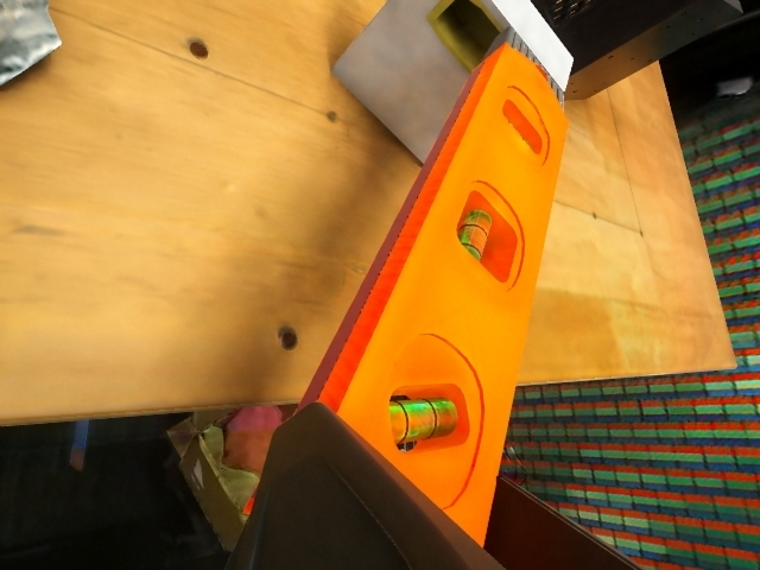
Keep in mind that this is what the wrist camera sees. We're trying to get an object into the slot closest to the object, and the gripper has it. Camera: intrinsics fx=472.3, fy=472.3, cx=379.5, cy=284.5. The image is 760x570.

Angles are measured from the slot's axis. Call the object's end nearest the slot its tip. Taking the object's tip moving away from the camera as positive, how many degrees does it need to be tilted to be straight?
-4°
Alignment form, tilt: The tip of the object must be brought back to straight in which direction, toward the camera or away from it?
The tip must be brought back 4° toward the camera.
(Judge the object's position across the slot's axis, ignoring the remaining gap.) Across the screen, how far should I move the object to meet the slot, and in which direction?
24.7 mm to the left
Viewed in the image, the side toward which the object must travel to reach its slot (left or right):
Left
